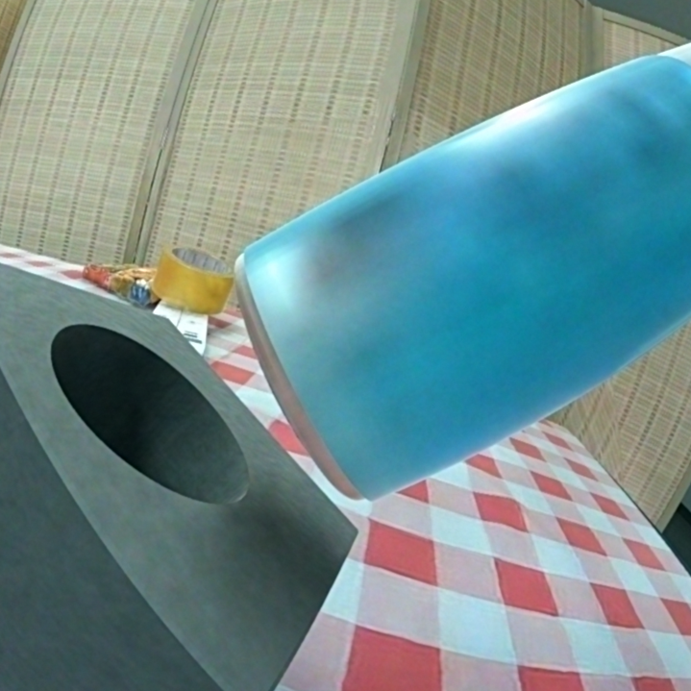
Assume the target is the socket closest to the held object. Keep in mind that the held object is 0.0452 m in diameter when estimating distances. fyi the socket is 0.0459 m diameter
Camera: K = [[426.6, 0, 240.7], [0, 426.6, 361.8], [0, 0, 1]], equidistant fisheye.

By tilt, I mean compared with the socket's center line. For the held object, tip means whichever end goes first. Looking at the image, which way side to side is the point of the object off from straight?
Left
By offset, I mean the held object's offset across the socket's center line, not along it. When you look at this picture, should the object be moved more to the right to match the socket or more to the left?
left
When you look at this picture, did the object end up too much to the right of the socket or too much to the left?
right
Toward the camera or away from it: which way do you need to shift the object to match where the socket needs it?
Away
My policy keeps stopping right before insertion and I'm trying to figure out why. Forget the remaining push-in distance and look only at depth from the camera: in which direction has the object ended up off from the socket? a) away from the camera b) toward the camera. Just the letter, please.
b
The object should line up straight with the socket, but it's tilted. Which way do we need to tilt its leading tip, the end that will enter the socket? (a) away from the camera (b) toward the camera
b
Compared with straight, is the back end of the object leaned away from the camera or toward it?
Toward the camera
